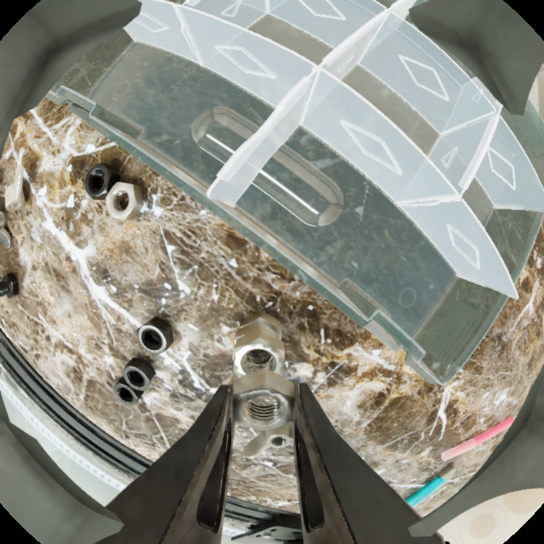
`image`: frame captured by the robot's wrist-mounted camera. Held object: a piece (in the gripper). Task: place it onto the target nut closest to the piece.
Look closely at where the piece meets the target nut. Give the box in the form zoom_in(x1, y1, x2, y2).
zoom_in(200, 310, 320, 430)
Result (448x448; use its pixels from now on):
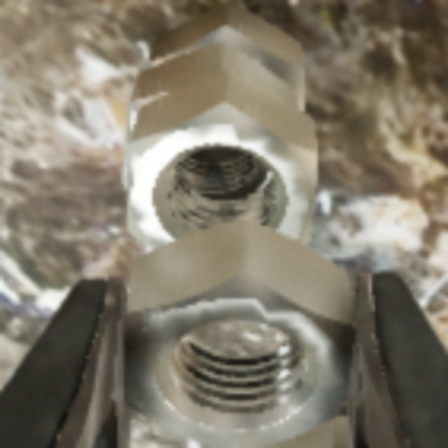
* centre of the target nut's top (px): [219, 201]
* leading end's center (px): [237, 305]
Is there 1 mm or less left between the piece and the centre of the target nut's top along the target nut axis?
no
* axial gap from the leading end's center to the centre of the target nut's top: 1.38 cm
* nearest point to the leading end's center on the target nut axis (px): [215, 265]
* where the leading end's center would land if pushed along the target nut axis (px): [239, 239]
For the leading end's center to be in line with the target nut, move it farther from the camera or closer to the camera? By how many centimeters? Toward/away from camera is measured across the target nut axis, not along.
0.58 cm closer
